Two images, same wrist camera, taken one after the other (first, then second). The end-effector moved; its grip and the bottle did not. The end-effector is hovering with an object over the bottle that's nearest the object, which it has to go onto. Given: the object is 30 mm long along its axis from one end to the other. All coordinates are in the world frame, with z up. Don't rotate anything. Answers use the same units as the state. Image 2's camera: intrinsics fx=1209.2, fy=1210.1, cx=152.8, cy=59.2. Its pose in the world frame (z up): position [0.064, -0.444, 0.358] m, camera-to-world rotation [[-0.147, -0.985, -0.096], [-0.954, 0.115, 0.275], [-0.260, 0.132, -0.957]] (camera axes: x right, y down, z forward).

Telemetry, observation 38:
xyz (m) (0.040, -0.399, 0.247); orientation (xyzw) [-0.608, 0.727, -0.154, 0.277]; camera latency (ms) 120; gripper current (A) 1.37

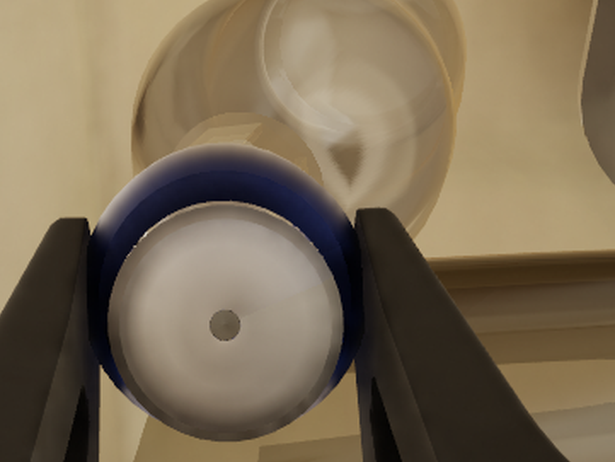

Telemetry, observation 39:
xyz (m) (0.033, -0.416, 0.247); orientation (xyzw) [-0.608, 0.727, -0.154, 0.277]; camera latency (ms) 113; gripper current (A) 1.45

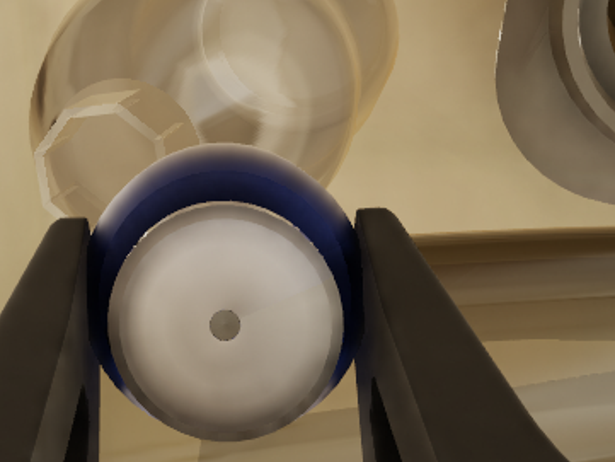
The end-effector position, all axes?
(0.033, -0.416, 0.247)
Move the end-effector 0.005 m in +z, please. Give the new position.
(0.033, -0.416, 0.252)
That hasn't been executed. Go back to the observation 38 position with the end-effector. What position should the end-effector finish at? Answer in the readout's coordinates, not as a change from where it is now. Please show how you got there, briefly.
Now at (0.033, -0.416, 0.247)
Move by (0.007, 0.017, 0.000)
x: 0.033 + 0.007 = 0.040
y: -0.416 + 0.017 = -0.399
z: 0.247 + 0.000 = 0.247
Answer: (0.040, -0.399, 0.247)
